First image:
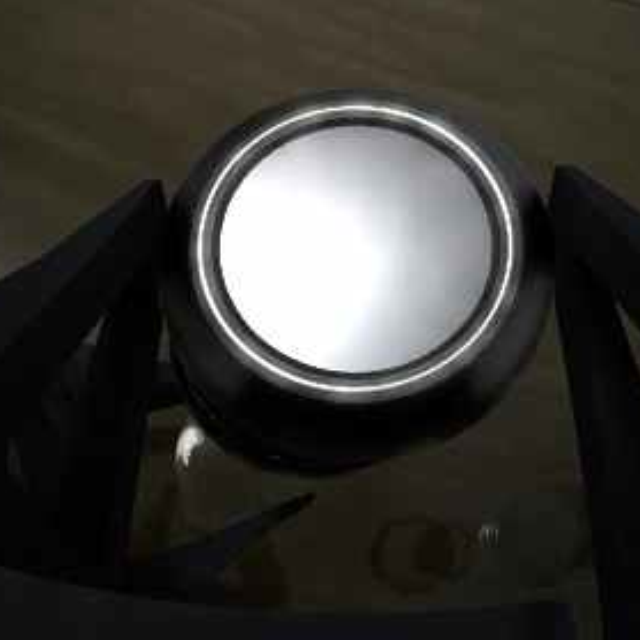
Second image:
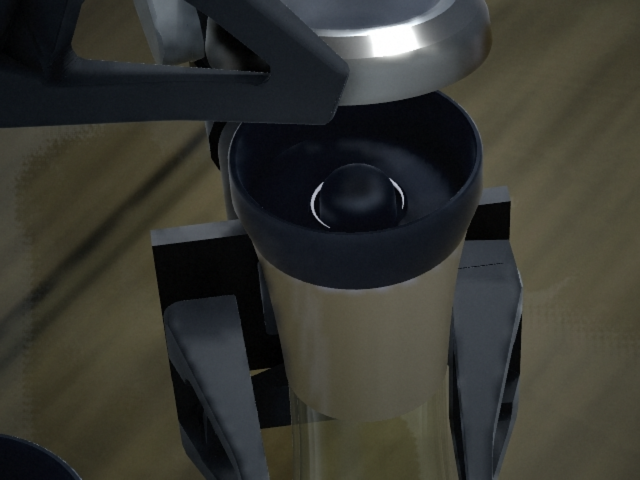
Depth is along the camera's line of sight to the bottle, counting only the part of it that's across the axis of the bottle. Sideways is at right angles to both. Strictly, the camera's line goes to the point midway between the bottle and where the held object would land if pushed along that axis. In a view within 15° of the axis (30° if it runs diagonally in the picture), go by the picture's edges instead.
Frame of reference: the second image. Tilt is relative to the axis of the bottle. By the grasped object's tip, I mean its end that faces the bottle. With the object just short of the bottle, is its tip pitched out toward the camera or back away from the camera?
Out toward the camera

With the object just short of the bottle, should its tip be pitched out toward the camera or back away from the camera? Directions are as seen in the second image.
Back away from the camera

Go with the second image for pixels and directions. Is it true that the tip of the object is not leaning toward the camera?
No
